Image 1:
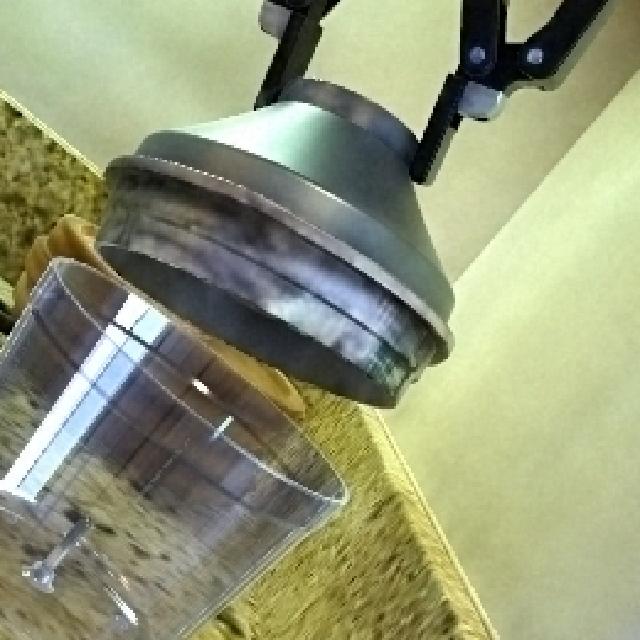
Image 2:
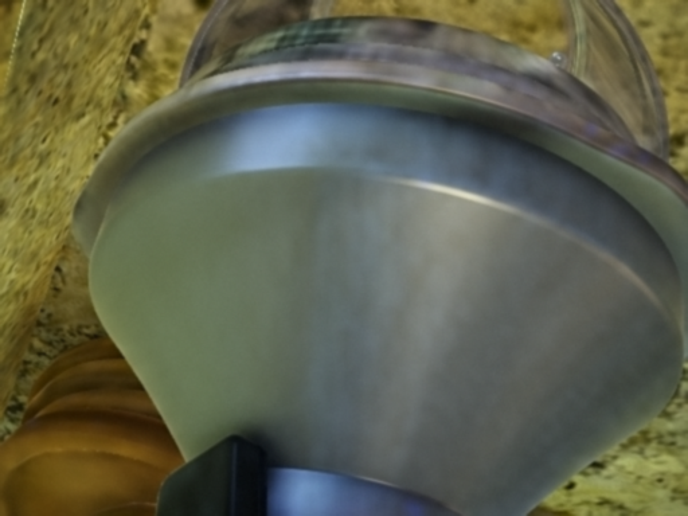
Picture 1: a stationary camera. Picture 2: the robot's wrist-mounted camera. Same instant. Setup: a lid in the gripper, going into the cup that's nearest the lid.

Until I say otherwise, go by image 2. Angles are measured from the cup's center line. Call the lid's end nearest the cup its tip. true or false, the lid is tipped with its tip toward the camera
true
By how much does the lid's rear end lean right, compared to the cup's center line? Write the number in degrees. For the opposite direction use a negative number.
5
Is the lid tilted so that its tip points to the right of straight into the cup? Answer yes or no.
no
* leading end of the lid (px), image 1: (242, 329)
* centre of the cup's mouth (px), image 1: (203, 377)
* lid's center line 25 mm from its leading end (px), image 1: (275, 268)
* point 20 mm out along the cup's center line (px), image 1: (238, 335)
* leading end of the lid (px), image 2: (394, 219)
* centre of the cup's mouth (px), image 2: (404, 177)
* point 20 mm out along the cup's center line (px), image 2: (393, 214)
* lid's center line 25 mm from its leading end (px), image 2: (379, 302)
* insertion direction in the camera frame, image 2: [0.21, -0.58, 0.79]
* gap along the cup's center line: 22.5 mm
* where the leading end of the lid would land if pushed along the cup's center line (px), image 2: (406, 176)
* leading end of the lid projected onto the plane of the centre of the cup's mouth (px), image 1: (203, 377)
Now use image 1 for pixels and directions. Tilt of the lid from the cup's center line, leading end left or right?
right
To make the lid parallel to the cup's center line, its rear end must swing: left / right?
right
